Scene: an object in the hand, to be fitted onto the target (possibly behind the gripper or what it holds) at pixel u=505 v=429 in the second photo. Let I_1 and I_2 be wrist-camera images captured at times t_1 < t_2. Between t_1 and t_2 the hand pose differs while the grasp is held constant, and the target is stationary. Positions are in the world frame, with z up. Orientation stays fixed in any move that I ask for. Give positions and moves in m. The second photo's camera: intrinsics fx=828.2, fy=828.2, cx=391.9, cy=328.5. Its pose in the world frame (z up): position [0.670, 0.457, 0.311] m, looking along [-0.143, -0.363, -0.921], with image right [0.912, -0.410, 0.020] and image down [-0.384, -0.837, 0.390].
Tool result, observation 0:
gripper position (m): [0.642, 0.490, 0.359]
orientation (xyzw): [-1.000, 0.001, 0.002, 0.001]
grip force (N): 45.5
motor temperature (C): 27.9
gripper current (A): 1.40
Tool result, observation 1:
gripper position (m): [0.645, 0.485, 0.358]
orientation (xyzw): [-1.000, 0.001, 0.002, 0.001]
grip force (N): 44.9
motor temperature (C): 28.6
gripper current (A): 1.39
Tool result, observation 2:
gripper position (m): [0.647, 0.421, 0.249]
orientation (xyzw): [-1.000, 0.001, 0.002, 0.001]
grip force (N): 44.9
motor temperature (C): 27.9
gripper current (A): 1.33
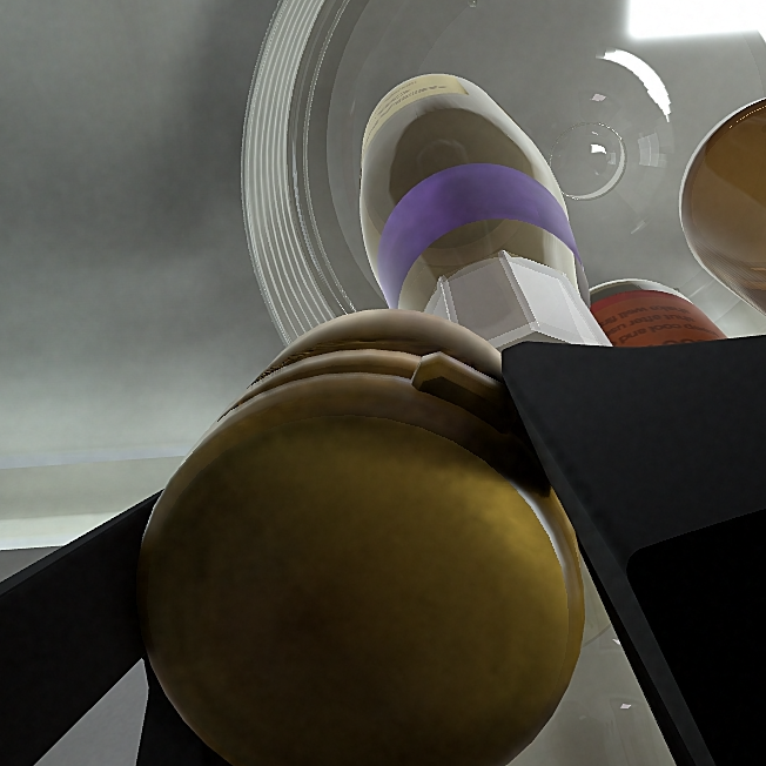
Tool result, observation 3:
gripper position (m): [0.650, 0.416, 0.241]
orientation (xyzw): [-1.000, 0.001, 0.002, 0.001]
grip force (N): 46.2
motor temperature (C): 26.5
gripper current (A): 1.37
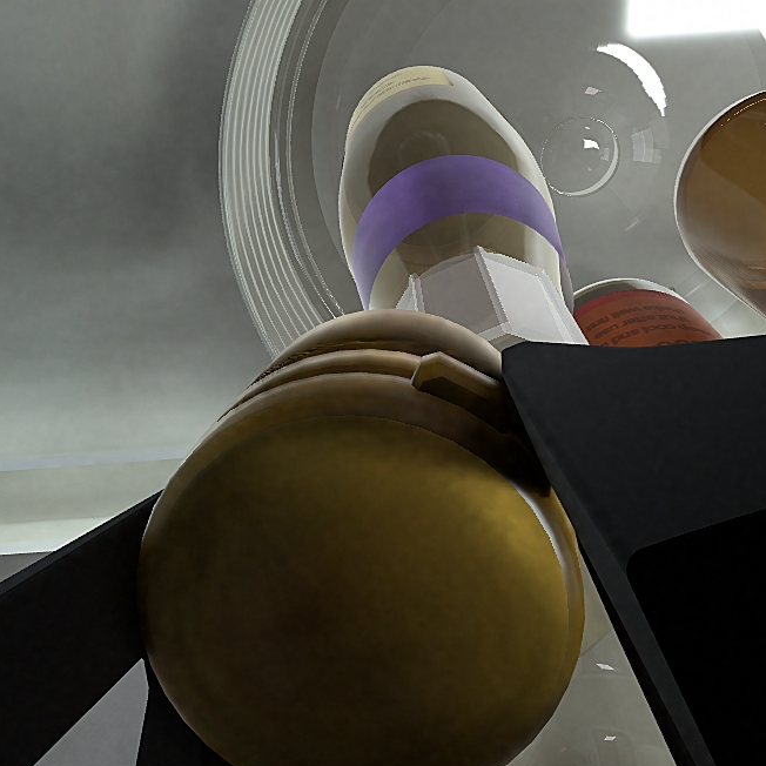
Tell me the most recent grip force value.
46.2 N

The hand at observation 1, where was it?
[0.645, 0.485, 0.358]

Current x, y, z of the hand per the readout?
[0.650, 0.416, 0.241]
